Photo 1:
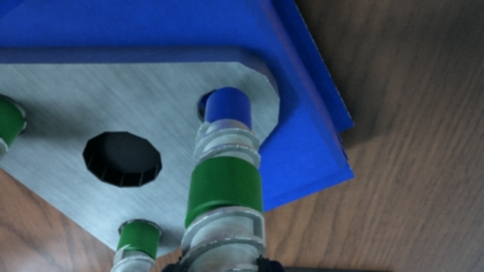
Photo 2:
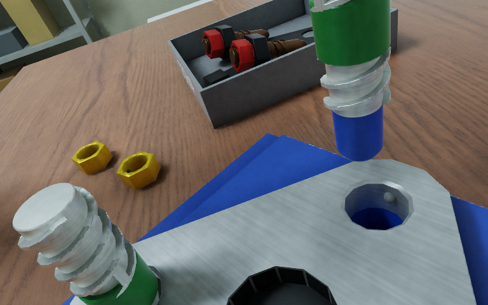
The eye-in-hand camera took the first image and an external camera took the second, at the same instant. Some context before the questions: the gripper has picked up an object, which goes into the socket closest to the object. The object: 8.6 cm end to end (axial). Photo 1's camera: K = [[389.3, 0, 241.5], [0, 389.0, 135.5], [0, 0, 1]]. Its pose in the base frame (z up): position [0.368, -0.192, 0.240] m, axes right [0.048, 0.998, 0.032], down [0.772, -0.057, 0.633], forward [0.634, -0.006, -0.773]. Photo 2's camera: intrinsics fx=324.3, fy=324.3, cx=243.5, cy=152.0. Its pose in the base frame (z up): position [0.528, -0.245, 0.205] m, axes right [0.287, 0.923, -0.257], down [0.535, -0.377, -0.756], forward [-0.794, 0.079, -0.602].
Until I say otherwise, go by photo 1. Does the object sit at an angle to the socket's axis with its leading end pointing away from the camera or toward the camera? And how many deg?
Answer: toward, 1°
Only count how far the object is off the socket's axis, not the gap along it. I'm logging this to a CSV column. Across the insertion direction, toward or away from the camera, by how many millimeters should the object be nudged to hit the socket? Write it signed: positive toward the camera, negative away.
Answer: -14.3
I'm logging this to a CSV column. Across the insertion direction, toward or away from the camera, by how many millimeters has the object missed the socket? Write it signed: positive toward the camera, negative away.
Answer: 14.3
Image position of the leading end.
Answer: [228, 101]
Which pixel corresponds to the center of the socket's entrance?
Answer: [222, 112]
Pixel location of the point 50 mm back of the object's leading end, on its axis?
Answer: [225, 212]
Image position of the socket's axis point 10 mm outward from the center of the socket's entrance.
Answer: [222, 127]
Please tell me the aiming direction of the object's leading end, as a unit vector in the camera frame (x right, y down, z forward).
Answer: [-0.01, -0.65, 0.76]
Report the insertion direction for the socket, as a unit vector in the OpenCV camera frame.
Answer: [-0.03, -0.63, 0.77]
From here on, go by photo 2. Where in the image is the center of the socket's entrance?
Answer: [375, 202]
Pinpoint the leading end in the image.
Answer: [359, 149]
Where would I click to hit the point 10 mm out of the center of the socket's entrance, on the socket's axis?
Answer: [375, 182]
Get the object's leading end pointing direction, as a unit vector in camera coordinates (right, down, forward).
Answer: [0.28, 0.74, 0.62]
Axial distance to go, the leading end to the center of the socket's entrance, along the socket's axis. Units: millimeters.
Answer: 12.8 mm
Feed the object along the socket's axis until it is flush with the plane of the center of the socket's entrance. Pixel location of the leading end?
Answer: [361, 175]
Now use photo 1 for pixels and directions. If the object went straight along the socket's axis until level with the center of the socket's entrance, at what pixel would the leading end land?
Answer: [228, 82]
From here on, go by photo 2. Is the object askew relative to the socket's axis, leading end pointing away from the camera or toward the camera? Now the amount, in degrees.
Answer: away, 2°
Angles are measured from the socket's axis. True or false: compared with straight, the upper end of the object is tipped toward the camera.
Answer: True
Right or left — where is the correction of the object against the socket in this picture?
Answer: Right
